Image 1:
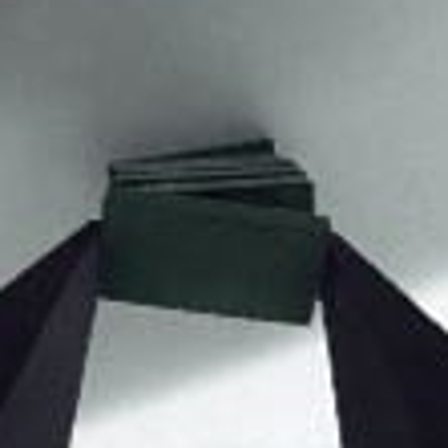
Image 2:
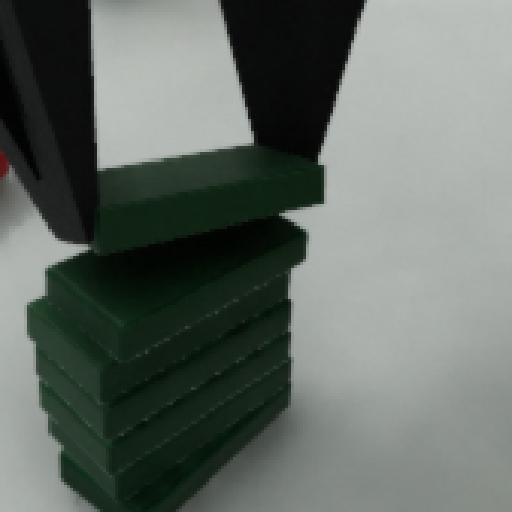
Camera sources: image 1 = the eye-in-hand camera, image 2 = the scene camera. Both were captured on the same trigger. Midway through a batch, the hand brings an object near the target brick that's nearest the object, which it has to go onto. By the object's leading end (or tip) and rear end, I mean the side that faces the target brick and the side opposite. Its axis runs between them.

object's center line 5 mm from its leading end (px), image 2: [189, 182]
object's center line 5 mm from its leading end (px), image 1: [210, 262]
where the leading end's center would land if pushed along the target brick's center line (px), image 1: [208, 238]
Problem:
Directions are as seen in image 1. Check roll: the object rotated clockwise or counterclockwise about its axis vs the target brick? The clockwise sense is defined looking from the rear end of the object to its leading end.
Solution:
clockwise
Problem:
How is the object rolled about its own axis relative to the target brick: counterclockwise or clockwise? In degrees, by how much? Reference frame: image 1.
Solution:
clockwise, 11°
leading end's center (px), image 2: [190, 211]
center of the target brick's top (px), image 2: [185, 246]
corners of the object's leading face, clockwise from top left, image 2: [45, 219], [256, 178], [326, 204], [100, 256]
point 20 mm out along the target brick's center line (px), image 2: [189, 141]
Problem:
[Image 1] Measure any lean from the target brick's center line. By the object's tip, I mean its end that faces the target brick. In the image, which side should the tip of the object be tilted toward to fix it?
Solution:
Left
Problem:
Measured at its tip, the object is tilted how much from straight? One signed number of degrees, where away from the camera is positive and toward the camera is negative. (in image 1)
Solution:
-10°
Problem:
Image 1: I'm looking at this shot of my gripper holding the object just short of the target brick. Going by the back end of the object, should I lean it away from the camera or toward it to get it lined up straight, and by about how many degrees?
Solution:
Toward the camera, 10°
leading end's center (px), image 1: [211, 249]
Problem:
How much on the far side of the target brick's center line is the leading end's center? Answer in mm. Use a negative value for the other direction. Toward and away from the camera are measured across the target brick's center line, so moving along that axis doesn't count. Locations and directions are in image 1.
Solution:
-0.6
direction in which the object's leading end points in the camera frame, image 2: [0.00, 0.99, 0.16]
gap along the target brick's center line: 7.1 mm
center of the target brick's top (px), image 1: [210, 240]
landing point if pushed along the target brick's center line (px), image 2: [189, 247]
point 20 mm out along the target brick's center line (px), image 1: [220, 273]
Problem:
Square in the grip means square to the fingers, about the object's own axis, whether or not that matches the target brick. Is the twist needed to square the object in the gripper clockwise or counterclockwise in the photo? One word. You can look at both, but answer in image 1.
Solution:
counterclockwise
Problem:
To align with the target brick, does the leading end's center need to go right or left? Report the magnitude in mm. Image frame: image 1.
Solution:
right, 0.3 mm
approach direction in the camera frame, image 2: [-0.08, 0.92, 0.37]
